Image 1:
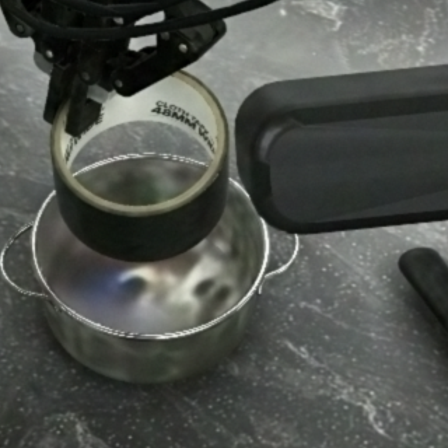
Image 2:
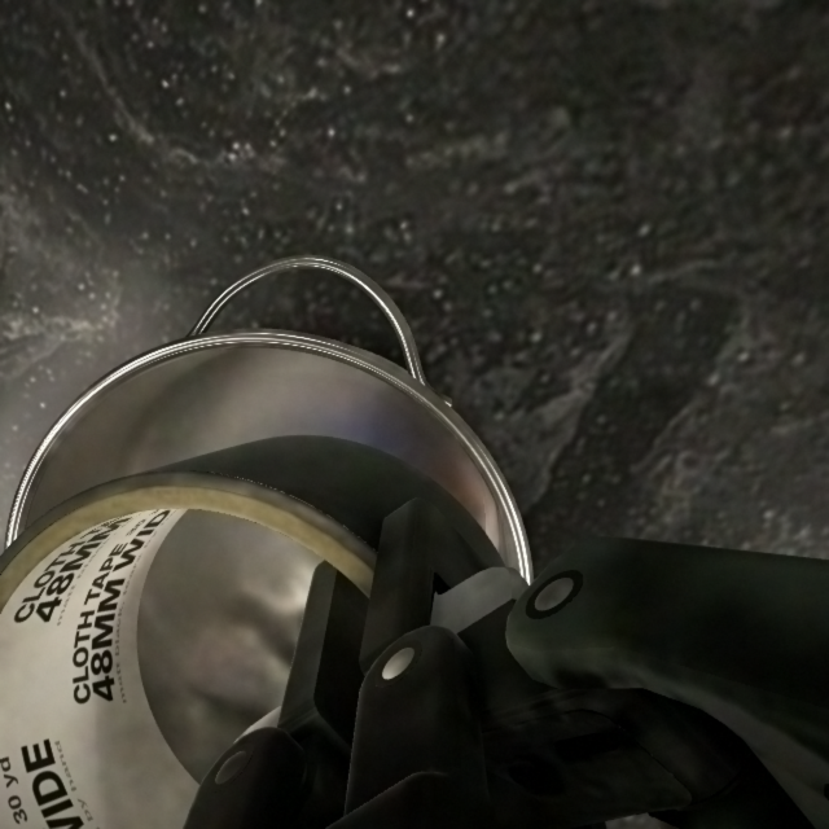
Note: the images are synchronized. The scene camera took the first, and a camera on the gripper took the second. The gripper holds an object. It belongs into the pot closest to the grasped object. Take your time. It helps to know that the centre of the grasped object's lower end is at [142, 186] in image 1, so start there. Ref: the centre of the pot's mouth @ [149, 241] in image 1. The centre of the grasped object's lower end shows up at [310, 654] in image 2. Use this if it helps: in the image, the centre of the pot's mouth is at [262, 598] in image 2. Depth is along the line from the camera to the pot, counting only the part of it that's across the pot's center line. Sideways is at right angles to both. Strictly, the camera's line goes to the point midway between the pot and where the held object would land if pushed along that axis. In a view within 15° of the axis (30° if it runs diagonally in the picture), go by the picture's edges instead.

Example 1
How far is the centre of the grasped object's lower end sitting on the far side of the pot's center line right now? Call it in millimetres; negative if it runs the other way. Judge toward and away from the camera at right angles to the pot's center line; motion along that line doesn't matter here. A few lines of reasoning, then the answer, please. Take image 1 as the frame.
Image 1: leading end at [142, 186], pot at [149, 241]
Image 2: leading end at [310, 654], pot at [262, 598]
Let g be the gap along the axis, d the offset away from image 1's camera, and s the offset to the right in image 1
s ≈ -4.4 mm
In image 1 it looks 28.0 mm out along the axis: 0.63 g + 0.77 d = 28.0
In image 2 it looks 13.8 mm across the axis (right is positive): 0.98 d + 0.2 s = 13.8
Solving: g = 26.1 mm, d = 15.0 mm
Answer: 15.0

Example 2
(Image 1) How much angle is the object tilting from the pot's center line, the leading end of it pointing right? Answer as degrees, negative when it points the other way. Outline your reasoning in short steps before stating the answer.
Leading end at [142, 186]
30 mm back along its center line: [140, 156]
If it were straight, that would be at [142, 146]
The difference has a component of 2.6 px left
At about 2.03 px/mm, that's 2.6 / 2.03 = 1.3 mm
Its rear end leans asin(1.3 / 30) = 2° that way, so its leading end points right
Answer: 2

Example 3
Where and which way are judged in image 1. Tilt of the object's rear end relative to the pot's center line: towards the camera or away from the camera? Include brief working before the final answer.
If it were straight, the object would be seen about 41° from end-on
It's seen about 29° from end-on
Its rear end leans 41 - 29 = 12° towards the camera, so its leading end points away from the camera
Answer: Towards
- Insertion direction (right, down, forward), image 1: [0.01, 0.63, 0.78]
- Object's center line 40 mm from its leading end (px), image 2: [219, 741]
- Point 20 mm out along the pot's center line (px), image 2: [240, 636]
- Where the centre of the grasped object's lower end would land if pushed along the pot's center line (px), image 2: [330, 603]
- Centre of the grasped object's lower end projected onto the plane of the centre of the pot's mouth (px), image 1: [141, 219]
